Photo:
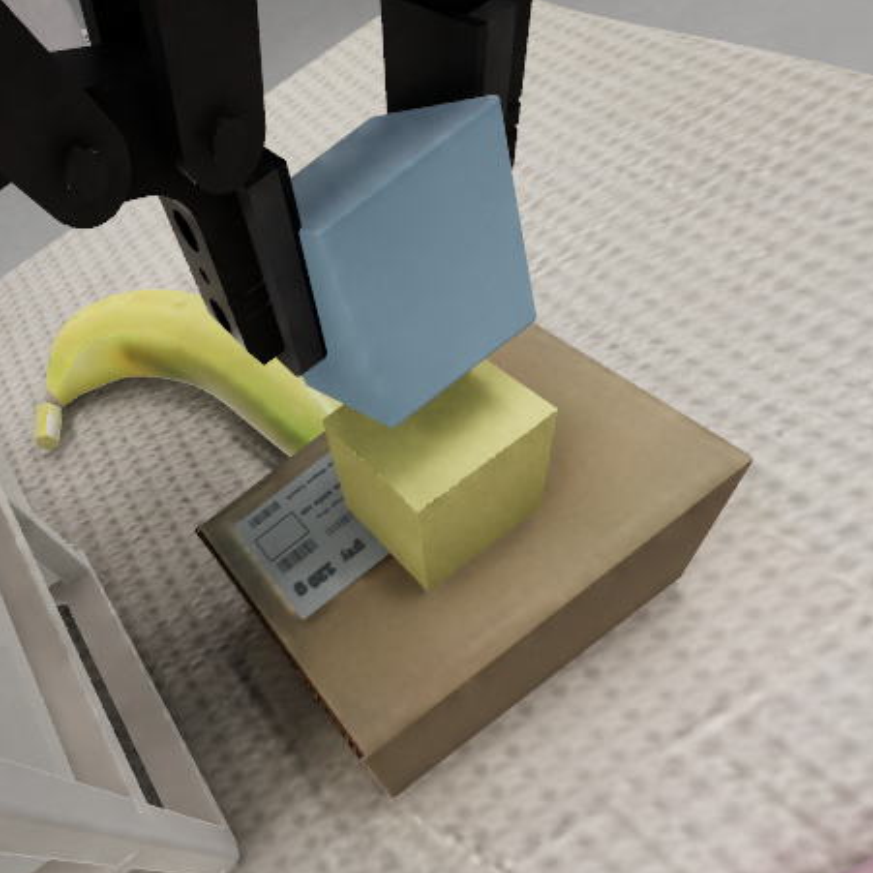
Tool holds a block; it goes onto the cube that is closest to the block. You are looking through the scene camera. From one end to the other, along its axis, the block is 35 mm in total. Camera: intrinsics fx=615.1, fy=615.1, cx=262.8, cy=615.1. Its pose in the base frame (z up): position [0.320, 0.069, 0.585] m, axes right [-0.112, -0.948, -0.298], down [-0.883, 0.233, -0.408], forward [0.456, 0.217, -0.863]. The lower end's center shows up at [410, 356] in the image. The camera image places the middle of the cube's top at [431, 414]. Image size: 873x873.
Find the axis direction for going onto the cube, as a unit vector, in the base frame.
[0.00, 0.00, -1.00]
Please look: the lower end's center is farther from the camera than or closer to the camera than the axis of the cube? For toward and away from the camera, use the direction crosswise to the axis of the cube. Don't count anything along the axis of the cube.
farther
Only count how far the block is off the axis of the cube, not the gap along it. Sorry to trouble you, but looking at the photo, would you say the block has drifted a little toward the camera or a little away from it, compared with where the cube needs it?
away
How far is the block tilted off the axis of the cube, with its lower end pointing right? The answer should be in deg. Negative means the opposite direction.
10.6
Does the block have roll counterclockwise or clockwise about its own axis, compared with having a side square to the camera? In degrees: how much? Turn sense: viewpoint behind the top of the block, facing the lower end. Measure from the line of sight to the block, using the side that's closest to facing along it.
counterclockwise, 27.9°
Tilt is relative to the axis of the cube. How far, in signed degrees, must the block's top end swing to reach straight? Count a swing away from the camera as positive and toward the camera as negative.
-15.4°
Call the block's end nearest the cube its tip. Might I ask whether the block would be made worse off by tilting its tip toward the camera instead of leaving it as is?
Yes
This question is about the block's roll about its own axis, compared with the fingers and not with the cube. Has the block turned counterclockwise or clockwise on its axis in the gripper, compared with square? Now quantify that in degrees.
counterclockwise, 0.5°
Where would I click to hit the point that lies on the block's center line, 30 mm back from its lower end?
[359, 200]
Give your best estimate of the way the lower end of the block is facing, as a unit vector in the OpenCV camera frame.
[0.45, 0.61, 0.66]
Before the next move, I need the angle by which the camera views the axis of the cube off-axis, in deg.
41.8°
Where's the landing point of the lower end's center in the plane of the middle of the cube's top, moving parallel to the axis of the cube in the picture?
[416, 400]
